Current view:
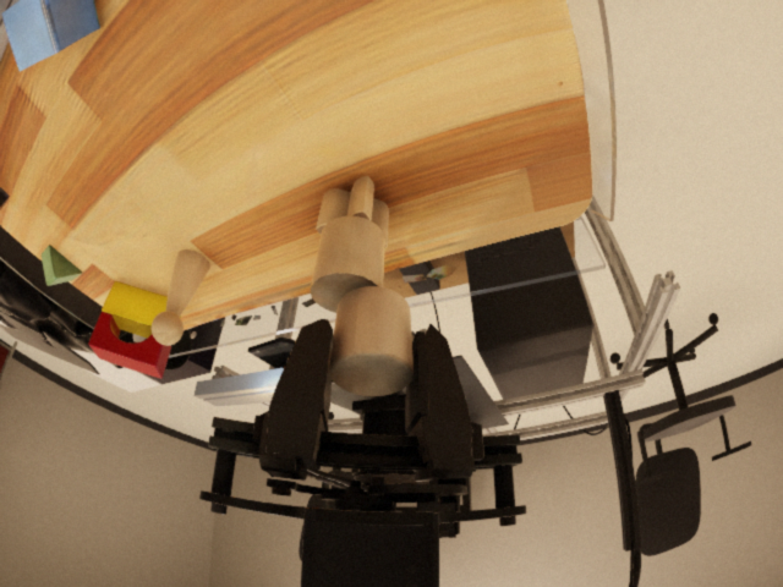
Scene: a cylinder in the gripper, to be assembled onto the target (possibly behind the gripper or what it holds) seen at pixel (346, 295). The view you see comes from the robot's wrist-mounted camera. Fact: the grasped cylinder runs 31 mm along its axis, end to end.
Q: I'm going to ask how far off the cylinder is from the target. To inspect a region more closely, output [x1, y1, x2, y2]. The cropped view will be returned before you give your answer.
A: [220, 200, 460, 440]
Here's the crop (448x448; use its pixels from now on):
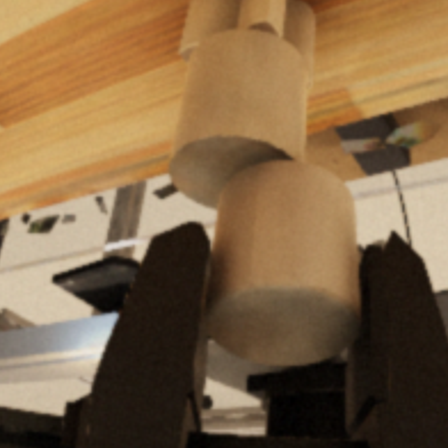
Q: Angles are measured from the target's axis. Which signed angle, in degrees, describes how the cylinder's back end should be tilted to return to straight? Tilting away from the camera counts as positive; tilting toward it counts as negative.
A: +11°
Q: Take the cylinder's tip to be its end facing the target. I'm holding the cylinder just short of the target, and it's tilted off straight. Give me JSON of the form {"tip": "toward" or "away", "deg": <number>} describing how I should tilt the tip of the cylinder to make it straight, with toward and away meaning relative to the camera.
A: {"tip": "toward", "deg": 11}
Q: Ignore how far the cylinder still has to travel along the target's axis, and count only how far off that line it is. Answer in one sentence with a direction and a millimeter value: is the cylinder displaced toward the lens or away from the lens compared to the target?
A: It is displaced 4.1 mm away from the lens.
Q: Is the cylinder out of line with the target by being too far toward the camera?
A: No
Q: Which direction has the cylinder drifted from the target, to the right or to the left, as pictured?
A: It has drifted to the right.
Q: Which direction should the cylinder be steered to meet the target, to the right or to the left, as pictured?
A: It should be steered to the left.
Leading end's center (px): [287, 207]
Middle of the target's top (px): [235, 177]
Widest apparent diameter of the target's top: 137 px
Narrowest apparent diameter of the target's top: 77 px
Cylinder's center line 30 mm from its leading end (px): [281, 327]
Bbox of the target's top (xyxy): [167, 135, 303, 213]
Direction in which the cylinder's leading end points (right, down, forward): [0.00, -0.70, 0.72]
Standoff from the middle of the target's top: 0.36 cm
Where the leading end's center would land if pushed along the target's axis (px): [287, 193]
